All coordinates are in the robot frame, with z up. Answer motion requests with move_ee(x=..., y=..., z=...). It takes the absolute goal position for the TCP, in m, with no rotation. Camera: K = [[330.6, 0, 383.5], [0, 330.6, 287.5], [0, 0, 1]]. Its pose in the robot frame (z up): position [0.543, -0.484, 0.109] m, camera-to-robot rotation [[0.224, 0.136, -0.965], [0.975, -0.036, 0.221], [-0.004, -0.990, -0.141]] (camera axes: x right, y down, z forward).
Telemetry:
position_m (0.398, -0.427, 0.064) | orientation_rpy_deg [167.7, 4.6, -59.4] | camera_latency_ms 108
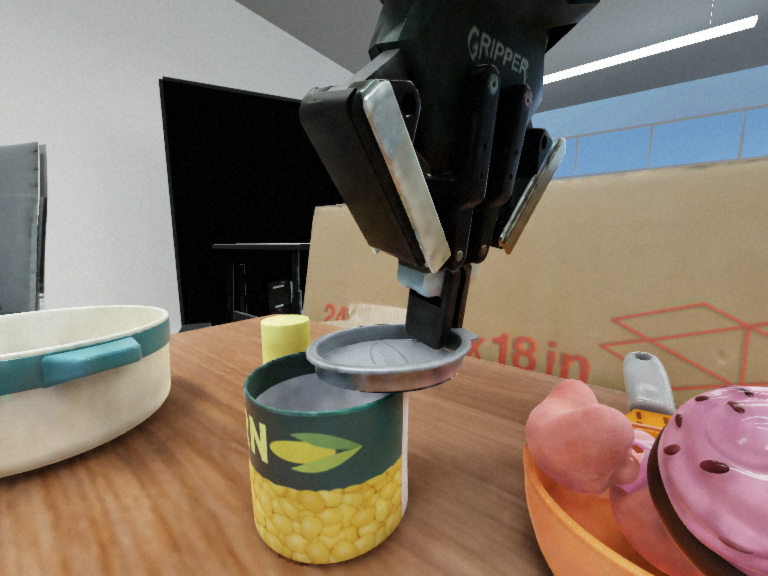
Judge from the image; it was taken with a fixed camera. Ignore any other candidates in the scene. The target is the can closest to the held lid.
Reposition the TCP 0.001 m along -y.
move_ee(x=0.398, y=-0.428, z=0.064)
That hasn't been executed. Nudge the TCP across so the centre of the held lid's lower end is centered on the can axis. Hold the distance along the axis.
move_ee(x=0.396, y=-0.451, z=0.064)
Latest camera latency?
108 ms
